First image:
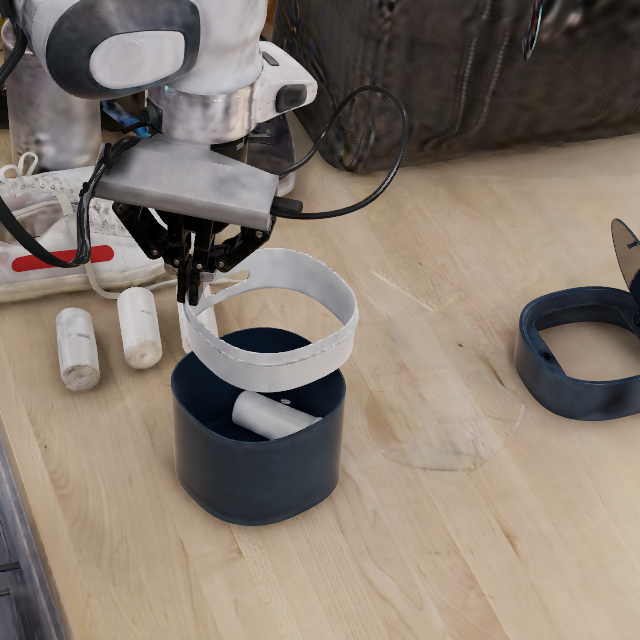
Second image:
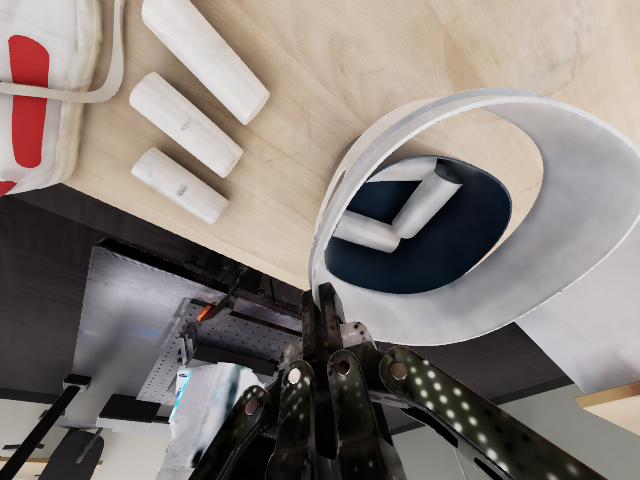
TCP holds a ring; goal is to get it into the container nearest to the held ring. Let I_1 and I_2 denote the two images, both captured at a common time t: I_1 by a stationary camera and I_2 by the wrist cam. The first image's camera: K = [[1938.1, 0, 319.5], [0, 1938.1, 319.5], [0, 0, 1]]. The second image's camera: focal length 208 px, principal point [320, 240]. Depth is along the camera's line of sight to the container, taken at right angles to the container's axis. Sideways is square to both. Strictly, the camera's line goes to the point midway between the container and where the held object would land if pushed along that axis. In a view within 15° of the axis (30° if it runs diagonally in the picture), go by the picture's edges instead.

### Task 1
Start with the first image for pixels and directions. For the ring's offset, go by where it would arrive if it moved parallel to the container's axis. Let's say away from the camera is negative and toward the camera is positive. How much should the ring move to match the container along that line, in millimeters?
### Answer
+33.2 mm
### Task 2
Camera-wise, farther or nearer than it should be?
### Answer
Farther
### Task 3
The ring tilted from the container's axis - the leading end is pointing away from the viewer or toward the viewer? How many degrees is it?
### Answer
1° toward
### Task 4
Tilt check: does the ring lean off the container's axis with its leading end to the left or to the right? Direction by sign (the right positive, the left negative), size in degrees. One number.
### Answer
-1
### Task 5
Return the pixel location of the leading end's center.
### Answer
[270, 338]
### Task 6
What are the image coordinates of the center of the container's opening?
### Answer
[258, 383]
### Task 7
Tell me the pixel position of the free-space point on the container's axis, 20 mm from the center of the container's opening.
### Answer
[258, 365]
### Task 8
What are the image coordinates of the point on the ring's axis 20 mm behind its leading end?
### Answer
[270, 319]
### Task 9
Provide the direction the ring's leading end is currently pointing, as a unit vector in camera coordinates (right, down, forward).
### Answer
[-0.05, 0.78, 0.63]
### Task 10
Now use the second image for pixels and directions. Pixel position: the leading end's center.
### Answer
[419, 225]
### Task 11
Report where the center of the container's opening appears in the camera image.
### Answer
[410, 245]
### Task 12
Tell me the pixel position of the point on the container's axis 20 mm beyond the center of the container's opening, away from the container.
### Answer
[421, 262]
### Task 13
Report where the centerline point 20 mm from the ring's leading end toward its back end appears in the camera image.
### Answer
[434, 245]
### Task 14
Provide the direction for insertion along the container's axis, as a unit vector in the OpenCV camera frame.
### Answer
[-0.03, -0.60, 0.80]
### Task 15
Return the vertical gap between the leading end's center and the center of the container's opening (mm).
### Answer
20.4
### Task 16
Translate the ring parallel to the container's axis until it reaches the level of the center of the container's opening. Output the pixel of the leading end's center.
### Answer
[407, 209]
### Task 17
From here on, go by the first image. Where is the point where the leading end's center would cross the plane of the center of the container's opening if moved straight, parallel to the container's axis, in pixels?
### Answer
[269, 357]
